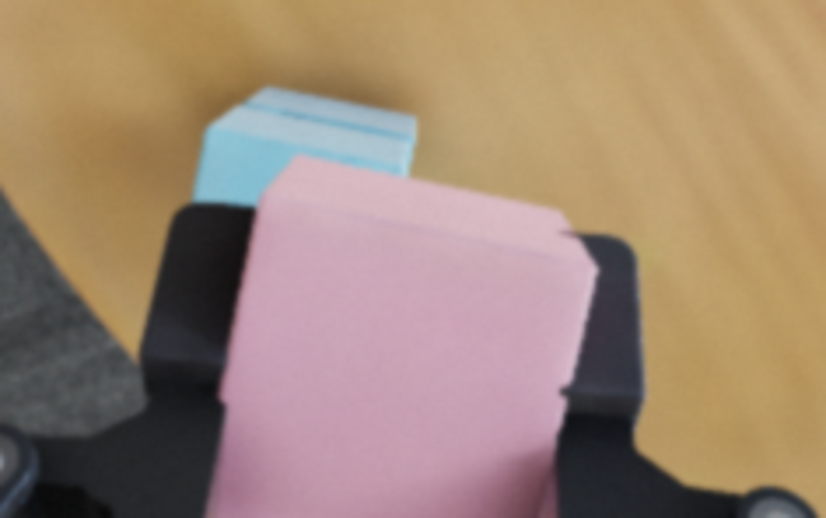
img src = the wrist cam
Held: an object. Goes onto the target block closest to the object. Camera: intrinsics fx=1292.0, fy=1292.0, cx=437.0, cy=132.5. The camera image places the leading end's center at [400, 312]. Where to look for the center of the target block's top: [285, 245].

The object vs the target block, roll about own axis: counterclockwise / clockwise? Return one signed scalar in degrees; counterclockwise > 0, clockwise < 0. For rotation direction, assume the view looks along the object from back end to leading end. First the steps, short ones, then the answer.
Across its leading end, its midline runs from [267, 284] to [533, 340]
Matched to the target block, that would run from [267, 285] to [533, 339]
So it's rolled about 0°
Answer: 0

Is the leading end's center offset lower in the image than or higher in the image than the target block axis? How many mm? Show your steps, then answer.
Leading end at [400, 312], target block at [285, 245]
Gap along the axis ≈ 48.8 mm
Pushed straight on, it lands at [407, 226]
Its miss has a component of 18.6 px up in the image
Scale that way ≈ 6.63 px/mm
Offset = 18.6 / 6.63 = 2.8 mm
Answer: 2.8 mm higher
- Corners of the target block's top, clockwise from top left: [204, 124], [406, 166], [365, 363], [166, 322]
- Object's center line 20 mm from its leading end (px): [396, 362]
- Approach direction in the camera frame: [-0.01, -0.12, 0.99]
